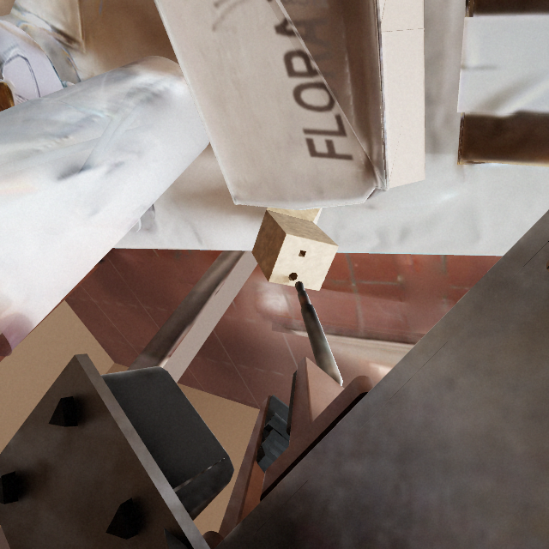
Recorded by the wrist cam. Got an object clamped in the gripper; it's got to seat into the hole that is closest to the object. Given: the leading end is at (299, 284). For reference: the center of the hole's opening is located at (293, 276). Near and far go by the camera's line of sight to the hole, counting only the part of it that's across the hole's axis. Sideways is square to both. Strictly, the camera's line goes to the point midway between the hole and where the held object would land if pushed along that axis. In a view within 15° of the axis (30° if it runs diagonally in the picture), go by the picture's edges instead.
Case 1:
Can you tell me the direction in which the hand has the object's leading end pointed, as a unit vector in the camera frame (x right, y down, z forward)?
[-0.05, -0.31, 0.95]
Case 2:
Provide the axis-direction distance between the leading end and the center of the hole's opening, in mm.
11 mm
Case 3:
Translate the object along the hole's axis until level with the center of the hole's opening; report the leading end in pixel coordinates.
(294, 278)
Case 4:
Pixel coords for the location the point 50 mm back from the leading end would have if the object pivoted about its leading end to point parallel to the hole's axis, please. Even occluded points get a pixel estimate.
(325, 323)
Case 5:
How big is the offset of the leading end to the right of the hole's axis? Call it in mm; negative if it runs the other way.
0
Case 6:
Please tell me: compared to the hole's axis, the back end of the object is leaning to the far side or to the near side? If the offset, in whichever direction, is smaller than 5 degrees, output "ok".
Near side
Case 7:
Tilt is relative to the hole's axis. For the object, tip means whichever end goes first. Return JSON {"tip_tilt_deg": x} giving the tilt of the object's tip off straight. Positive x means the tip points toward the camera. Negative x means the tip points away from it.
{"tip_tilt_deg": -17}
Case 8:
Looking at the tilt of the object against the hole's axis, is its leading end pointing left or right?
Right
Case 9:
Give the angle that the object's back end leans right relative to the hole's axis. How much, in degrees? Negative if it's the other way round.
-6
